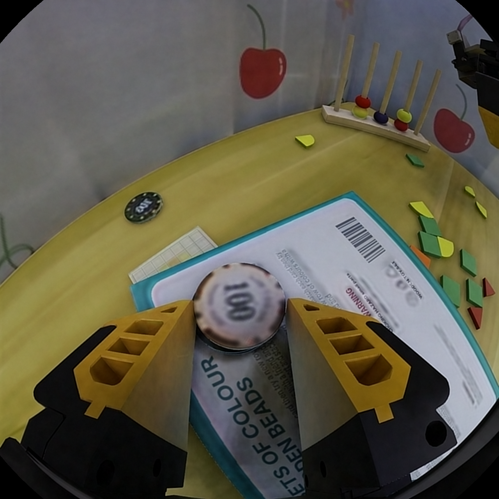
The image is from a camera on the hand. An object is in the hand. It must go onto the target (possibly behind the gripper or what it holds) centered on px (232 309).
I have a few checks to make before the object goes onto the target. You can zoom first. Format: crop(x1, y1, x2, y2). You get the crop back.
crop(170, 190, 370, 390)
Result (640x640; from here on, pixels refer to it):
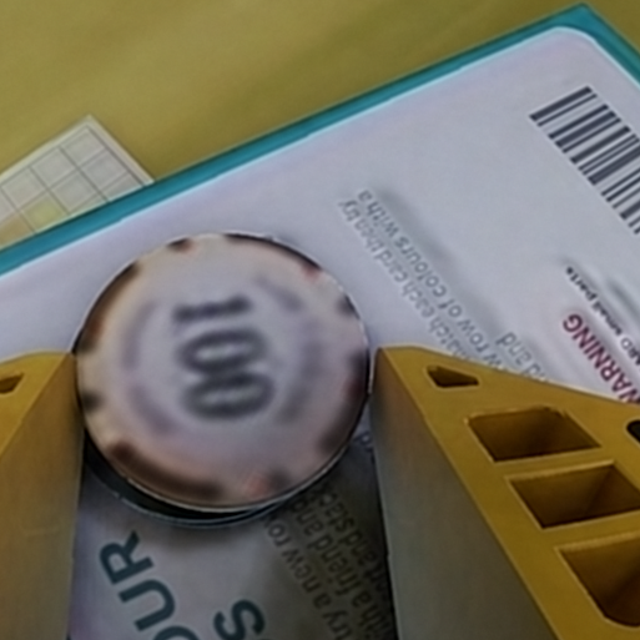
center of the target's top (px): [198, 382]
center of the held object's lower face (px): [222, 368]
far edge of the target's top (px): [183, 260]
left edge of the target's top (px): [61, 398]
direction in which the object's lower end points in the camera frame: [0.01, 0.56, 0.83]
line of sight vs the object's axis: 20°
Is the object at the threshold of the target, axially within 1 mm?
no
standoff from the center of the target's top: 5.0 mm
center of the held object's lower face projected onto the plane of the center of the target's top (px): [223, 380]
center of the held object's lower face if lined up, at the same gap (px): [196, 370]
